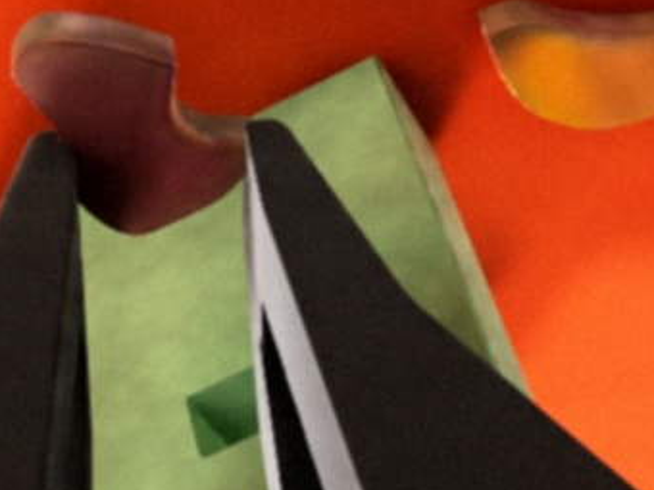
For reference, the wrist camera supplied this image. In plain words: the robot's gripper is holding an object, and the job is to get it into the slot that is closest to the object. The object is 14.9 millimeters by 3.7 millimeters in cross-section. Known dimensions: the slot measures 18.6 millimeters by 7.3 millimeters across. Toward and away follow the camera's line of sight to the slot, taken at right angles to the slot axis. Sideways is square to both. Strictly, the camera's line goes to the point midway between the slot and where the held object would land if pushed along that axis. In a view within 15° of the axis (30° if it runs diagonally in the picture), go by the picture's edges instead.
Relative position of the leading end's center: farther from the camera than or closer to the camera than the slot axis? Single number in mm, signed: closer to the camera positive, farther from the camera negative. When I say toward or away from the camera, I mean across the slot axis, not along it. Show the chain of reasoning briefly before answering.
Leading end at (196, 199), slot at (281, 386)
Gap along the axis ≈ 28.9 mm
Pushed straight in, it lands at (332, 375)
Its miss has a component of 23.1 px closer to the camera
Scale that way ≈ 8.55 px/mm
Offset = 23.1 / 8.55 = 2.7 mm
Answer: 2.7
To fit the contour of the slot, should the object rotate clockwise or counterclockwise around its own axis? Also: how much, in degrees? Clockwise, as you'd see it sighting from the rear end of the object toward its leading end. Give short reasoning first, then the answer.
Across its leading end, its midline runs from (133, 232) to (259, 166)
Matched to the slot, that would run from (134, 236) to (258, 163)
So it's rolled about 4° clockwise
Answer: Counterclockwise, 4°
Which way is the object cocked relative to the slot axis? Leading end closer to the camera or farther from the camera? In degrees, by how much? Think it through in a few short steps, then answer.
If it were straight, the object would be seen about 44° from end-on
It's seen about 54° from end-on
Its rear end leans 54 - 44 = 10° farther from the camera, so its leading end points closer to the camera
Answer: Closer, 10°
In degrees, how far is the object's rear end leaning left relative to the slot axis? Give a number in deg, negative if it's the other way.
3
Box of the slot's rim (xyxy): [183, 313, 382, 460]
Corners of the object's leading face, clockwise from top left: (132, 217), (257, 152), (261, 181), (134, 247)
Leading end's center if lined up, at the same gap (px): (140, 213)
